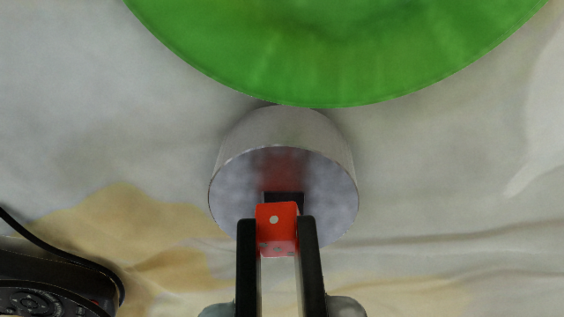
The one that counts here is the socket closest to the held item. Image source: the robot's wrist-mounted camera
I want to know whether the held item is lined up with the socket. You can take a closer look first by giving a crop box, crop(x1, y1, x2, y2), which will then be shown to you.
crop(210, 170, 310, 270)
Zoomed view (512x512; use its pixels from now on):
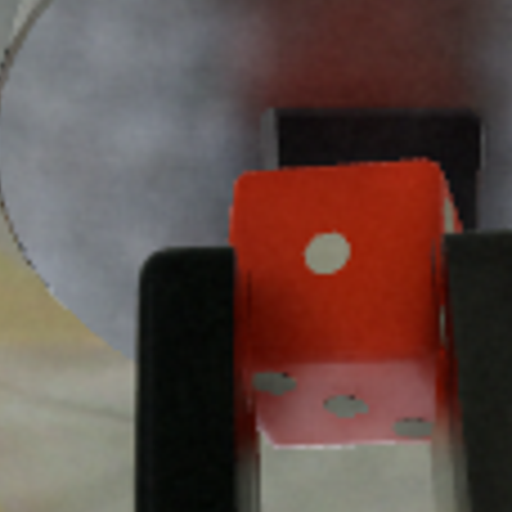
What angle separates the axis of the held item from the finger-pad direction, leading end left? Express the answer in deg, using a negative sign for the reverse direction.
-6
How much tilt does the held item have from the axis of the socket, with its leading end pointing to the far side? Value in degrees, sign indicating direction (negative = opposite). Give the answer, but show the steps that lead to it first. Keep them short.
Leading end at (357, 211)
10 mm back along its center line: (349, 334)
If it were straight, that would be at (351, 313)
The difference has a component of 24.2 px to the far side
At about 9.56 px/mm, that's 24.2 / 9.56 = 2.5 mm
Its back end leans asin(2.5 / 10) = 14° that way, so its leading end points to the near side
So: -14
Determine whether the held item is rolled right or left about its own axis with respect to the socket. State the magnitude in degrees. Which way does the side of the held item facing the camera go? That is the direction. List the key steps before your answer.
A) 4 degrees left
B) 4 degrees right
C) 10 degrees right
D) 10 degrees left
Across its leading end, its midline runs from (258, 218) to (459, 205)
Matched to the socket, that would run from (255, 208) to (461, 215)
So it's rolled about 10° left
So: D
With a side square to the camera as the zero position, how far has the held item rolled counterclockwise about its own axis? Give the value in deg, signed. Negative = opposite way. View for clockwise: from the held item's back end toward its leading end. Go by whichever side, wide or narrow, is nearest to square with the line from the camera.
14
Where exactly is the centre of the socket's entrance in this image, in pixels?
(372, 188)
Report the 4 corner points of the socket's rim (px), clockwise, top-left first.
(258, 105), (484, 108), (480, 266), (269, 262)
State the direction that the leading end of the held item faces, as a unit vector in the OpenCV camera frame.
[0.05, -0.78, 0.62]
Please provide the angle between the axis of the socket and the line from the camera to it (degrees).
44 degrees
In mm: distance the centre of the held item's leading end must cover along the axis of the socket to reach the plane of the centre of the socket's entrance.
2.3 mm
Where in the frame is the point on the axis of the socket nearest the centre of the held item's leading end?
(371, 210)
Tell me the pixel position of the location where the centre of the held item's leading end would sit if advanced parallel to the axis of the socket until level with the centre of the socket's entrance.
(359, 190)
